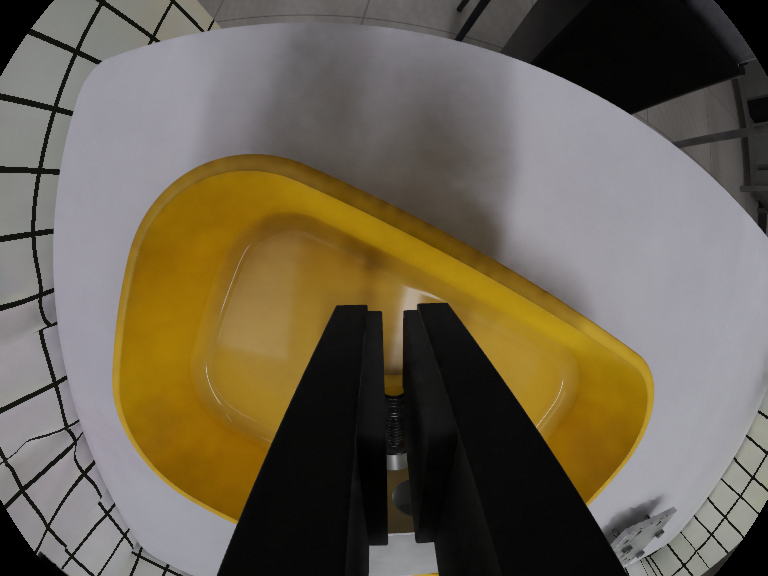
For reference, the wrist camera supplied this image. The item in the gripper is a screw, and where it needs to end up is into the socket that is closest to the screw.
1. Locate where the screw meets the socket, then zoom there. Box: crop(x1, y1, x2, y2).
crop(270, 310, 500, 540)
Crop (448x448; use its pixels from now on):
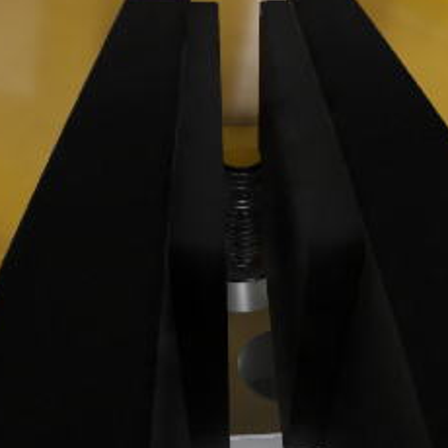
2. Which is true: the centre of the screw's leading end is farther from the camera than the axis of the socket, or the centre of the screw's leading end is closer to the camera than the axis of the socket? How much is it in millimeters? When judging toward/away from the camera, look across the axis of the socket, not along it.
3.0 mm closer
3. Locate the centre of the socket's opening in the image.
(289, 363)
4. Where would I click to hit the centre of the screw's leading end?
(241, 290)
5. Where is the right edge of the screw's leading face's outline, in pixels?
(278, 291)
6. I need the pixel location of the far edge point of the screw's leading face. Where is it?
(244, 267)
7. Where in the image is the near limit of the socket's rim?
(288, 402)
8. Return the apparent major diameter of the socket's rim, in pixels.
103
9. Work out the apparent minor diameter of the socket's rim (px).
74
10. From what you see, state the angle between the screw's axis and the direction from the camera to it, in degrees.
47
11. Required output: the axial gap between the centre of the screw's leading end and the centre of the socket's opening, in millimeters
18.5
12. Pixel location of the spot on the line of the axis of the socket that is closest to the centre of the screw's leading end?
(299, 278)
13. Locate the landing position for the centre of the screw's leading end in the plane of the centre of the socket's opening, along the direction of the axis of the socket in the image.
(238, 375)
